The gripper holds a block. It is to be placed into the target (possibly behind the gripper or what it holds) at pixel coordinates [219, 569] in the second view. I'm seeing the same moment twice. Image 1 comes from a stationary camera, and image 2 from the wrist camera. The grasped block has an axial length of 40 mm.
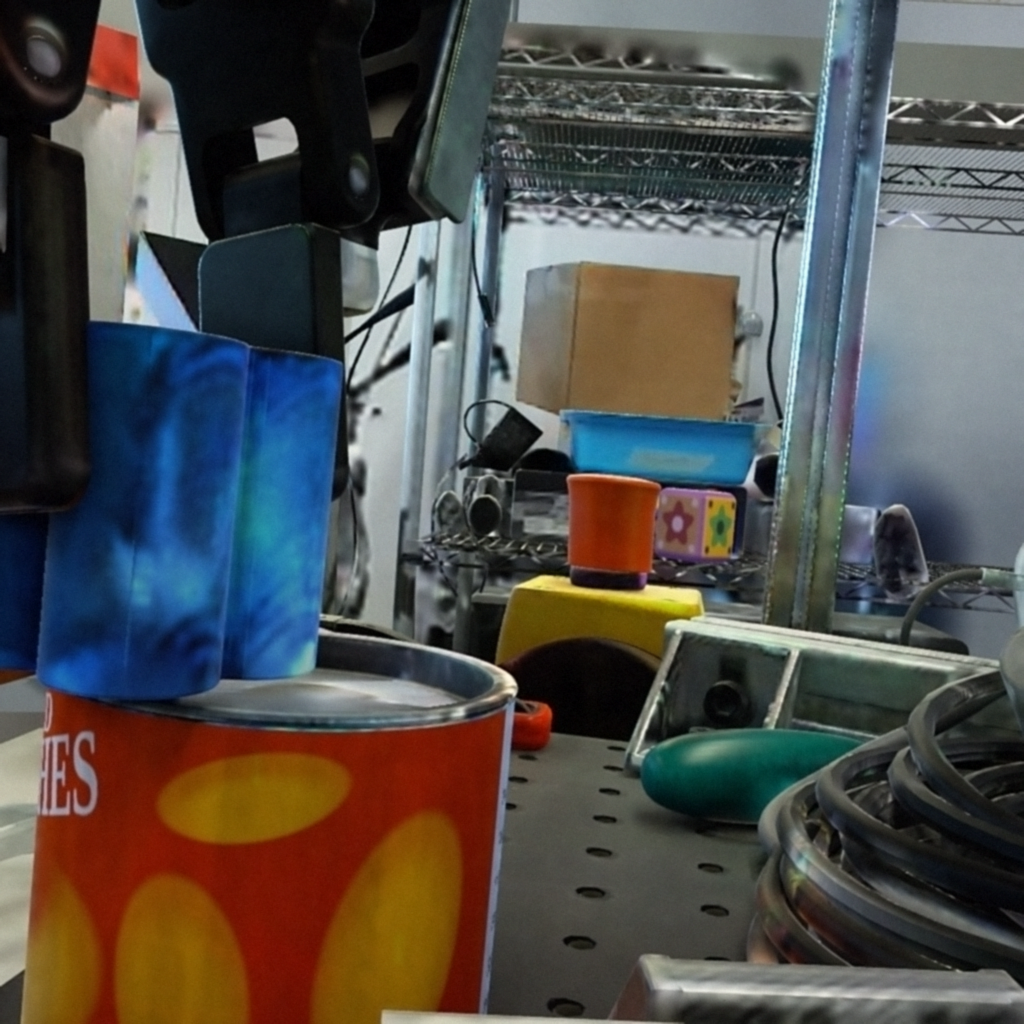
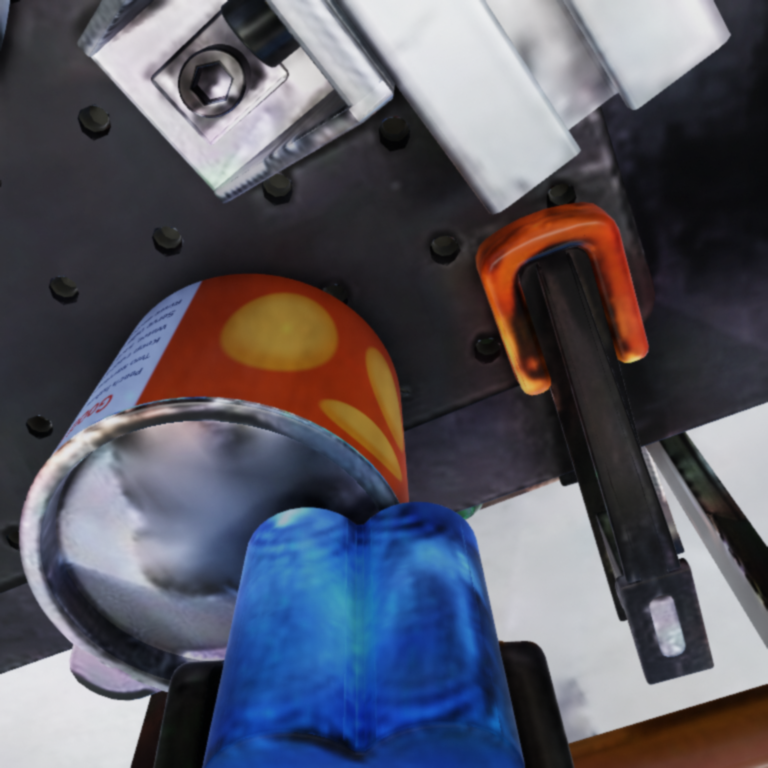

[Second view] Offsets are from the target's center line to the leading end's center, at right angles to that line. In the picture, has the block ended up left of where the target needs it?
No
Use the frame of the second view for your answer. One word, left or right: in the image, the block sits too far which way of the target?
right
